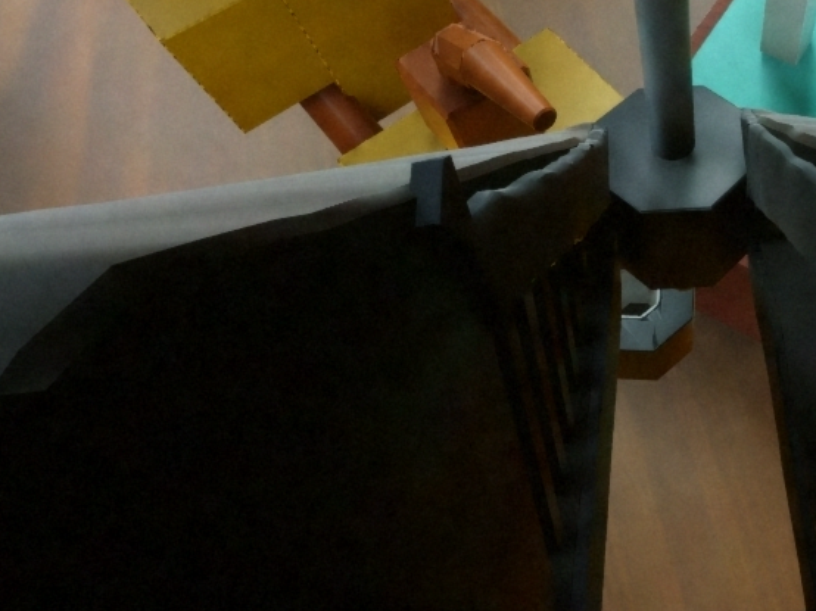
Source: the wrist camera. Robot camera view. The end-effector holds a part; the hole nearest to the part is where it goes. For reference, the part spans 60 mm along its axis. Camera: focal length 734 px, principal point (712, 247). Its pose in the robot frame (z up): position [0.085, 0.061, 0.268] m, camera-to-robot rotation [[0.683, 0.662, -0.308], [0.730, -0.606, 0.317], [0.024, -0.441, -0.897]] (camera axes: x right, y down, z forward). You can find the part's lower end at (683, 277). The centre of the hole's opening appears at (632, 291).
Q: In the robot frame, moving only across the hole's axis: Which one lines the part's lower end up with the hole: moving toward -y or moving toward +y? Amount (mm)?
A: 5 mm -y

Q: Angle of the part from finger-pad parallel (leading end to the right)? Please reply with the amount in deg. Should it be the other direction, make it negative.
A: -0.4

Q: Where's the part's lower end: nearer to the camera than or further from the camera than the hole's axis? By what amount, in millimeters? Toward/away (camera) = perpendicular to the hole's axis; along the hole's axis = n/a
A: 3 mm nearer

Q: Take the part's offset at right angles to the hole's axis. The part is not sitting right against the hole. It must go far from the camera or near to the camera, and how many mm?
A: Far from the camera, by 3 mm.

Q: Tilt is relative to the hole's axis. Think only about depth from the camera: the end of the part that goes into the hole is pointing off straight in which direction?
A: Toward the camera

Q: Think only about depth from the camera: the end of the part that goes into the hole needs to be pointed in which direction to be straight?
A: Away from the camera

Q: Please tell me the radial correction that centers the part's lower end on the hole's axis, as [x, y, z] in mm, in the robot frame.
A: [-7.2, -4.7, 0.0]

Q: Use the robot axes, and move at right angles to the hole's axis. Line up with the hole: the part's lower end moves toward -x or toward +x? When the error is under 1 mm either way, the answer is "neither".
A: -x

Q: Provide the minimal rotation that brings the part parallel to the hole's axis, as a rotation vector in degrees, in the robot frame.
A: [3, 6, 0]

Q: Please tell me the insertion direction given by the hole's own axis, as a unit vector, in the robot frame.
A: [0.00, 0.00, -1.00]

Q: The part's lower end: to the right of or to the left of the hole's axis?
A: right
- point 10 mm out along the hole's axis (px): (627, 265)
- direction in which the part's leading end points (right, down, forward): [0.01, 0.54, 0.84]
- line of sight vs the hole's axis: 23.2°
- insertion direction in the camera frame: [-0.02, 0.44, 0.90]
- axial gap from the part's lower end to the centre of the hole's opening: 10 mm
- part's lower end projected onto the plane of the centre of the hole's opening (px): (684, 303)
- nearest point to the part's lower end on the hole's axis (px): (627, 264)
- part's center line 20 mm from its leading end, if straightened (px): (681, 212)
